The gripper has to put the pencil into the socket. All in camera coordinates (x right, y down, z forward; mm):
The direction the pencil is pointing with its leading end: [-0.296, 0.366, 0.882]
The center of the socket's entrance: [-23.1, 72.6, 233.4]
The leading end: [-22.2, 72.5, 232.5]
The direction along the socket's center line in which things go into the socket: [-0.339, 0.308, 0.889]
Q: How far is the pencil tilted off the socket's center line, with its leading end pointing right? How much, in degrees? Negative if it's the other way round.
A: 3
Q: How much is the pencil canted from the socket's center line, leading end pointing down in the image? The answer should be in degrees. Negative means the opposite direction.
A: 3
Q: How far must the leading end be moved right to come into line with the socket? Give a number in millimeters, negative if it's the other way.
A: -0.5
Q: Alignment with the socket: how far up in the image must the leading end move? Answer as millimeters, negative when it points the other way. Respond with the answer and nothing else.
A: 0.2
